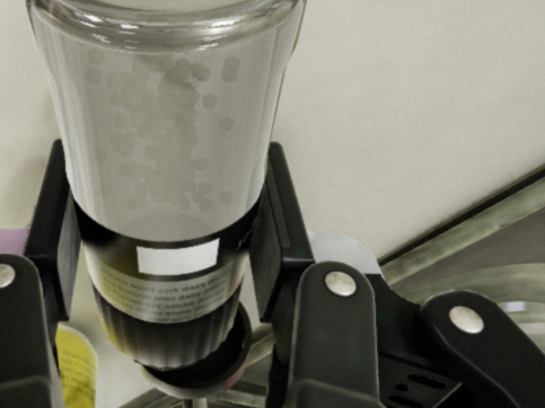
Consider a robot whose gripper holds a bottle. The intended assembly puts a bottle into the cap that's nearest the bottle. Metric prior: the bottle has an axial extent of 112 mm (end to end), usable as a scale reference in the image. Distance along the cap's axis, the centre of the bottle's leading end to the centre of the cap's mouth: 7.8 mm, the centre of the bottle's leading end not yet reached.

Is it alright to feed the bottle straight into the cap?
No. Shift the bottle 8.0 mm to the right. Then guide it straight in.
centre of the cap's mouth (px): (190, 328)
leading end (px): (166, 319)
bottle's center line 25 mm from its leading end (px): (166, 277)
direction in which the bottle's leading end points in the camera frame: [0.01, 0.64, 0.77]
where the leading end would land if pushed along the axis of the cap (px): (167, 329)
